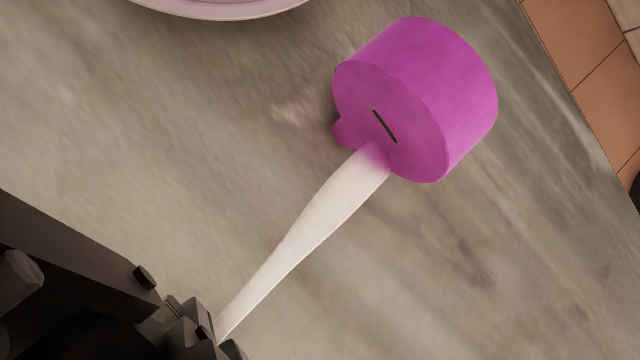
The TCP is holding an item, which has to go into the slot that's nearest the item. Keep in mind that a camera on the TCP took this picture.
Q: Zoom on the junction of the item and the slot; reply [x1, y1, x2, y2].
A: [300, 90, 470, 260]
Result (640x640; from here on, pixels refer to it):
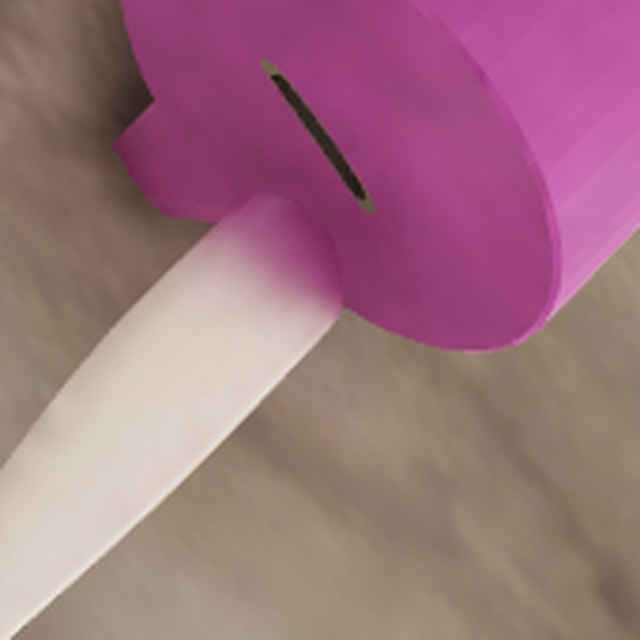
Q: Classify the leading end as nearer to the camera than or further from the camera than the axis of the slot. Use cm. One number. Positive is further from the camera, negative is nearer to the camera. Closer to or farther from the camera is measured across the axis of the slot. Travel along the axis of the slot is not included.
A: -0.01
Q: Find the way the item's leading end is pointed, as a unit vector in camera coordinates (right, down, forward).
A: [0.60, -0.61, 0.52]
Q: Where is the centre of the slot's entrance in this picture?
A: (320, 136)
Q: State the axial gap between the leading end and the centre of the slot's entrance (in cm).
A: 0.73
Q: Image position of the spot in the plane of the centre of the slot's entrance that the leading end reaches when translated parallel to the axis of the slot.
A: (366, 184)
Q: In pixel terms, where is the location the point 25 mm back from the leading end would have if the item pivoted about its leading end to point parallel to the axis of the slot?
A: (160, 377)
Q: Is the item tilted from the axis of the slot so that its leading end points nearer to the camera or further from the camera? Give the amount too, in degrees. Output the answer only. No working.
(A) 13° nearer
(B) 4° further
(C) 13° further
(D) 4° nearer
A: C
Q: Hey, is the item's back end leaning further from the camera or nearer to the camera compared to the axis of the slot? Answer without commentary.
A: Nearer
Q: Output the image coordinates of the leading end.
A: (321, 226)
